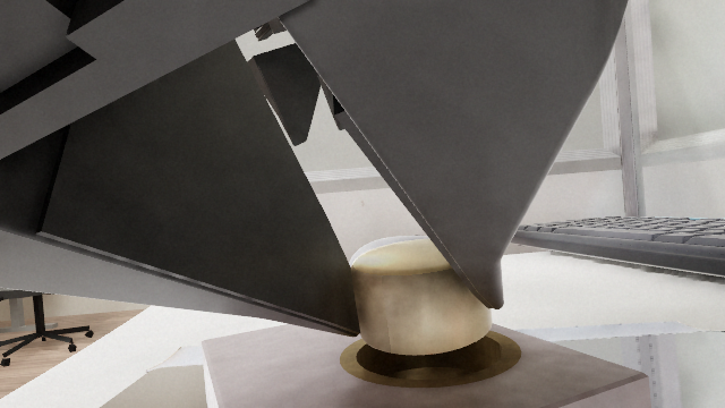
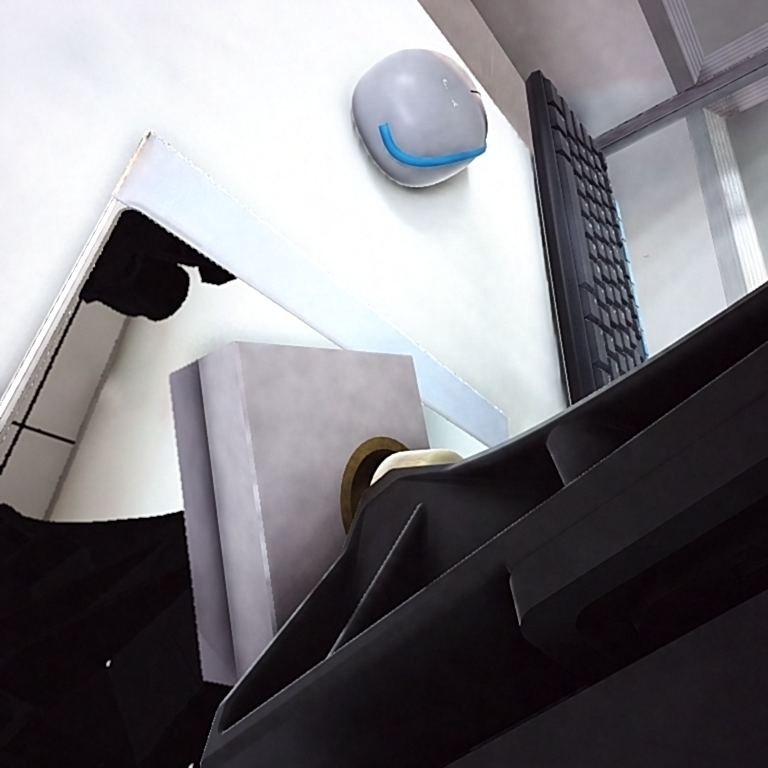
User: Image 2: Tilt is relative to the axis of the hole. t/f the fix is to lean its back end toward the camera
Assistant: false
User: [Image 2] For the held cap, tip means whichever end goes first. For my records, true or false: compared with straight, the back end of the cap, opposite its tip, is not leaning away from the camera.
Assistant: True
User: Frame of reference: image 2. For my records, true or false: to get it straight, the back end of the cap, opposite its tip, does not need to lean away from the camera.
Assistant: False
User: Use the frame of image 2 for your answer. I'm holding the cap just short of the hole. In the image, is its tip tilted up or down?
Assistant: Up
